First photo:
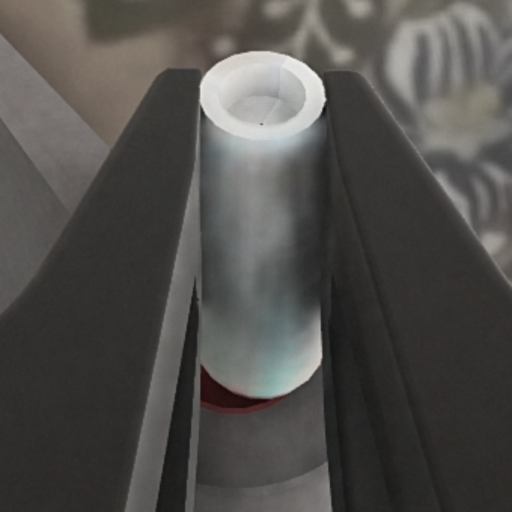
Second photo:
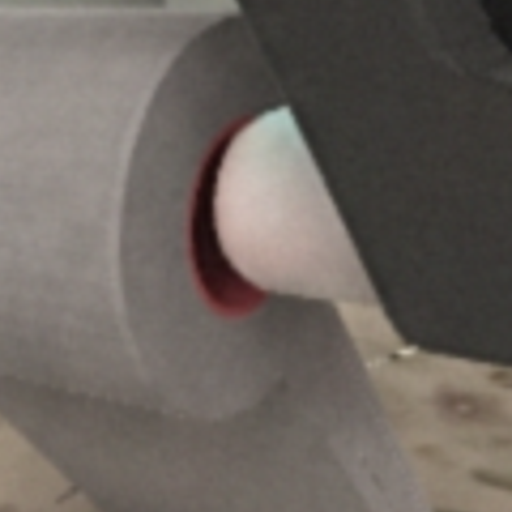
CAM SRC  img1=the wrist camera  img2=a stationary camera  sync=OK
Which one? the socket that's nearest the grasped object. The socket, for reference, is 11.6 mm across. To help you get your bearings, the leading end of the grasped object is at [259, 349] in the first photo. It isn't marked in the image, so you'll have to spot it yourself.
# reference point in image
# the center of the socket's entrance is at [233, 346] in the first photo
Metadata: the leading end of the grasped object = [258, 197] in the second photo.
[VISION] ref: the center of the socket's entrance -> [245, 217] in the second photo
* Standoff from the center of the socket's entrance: 2 mm
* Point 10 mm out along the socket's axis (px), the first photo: [232, 264]
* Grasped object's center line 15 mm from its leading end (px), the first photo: [260, 221]
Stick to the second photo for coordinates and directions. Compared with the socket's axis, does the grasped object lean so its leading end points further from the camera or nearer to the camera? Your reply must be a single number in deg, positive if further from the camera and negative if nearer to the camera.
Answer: 0.3
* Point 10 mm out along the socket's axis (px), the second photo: [390, 236]
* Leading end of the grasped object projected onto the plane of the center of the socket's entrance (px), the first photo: [258, 368]
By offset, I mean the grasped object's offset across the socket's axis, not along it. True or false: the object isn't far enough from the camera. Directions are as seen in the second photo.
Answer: True
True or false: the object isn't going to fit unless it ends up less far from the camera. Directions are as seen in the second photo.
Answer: False
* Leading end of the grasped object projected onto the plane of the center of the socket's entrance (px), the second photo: [224, 193]
